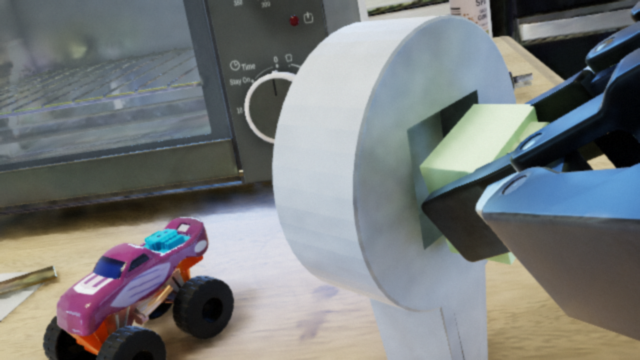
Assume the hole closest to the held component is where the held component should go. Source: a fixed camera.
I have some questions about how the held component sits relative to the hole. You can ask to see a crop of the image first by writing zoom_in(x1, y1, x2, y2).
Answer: zoom_in(300, 10, 640, 350)
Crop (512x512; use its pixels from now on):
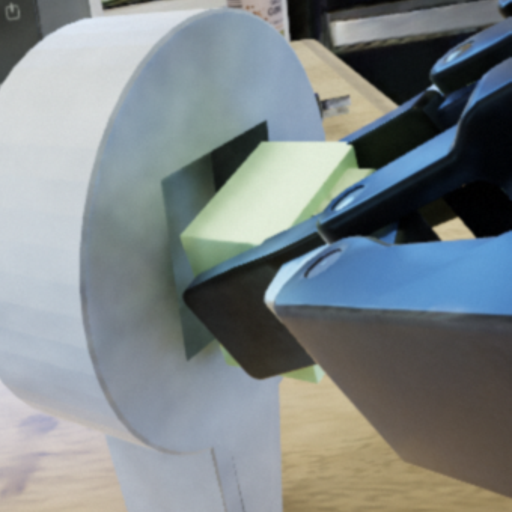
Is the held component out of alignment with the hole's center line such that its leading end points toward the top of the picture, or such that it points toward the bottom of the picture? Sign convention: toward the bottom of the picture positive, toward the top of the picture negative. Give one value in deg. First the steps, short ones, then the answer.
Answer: Leading end at (244, 252)
10 mm back along its center line: (290, 257)
If it were straight, that would be at (291, 259)
The difference has a component of 1.5 px toward the top of the picture
At about 5.32 px/mm, that's 1.5 / 5.32 = 0.3 mm
Its tail end leans asin(0.3 / 10) = 2° that way, so its leading end points toward the bottom of the picture
Answer: 2
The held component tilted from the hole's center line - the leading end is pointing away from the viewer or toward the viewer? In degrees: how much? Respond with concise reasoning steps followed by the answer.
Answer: Leading end at (244, 252)
10 mm back along its center line: (290, 257)
If it were straight, that would be at (291, 259)
The difference has a component of 0.5 px toward the viewer
At about 2.54 px/mm, that's 0.5 / 2.54 = 0.2 mm
Its tail end leans asin(0.2 / 10) = 1° that way, so its leading end points away from the viewer
Answer: Away, 1°
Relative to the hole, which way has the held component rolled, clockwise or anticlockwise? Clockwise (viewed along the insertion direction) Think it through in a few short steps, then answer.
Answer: Across its leading end, its midline runs from (222, 185) to (264, 314)
Matched to the hole, that would run from (233, 176) to (254, 324)
So it's rolled about 14° anticlockwise
Answer: Anticlockwise
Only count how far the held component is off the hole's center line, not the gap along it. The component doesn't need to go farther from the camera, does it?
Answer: No, it doesn't.
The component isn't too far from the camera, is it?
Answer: Yes, it is.
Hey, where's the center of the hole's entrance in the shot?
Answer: (227, 237)
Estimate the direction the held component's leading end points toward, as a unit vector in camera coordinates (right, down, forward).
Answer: [-0.71, -0.09, 0.70]
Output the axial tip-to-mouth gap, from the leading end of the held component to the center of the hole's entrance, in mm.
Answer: 3.0 mm
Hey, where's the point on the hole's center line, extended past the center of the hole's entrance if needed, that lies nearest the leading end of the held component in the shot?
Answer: (241, 238)
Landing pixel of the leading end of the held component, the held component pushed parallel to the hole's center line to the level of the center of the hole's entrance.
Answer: (230, 250)
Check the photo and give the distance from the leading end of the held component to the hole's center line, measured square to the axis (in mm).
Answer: 3.1 mm
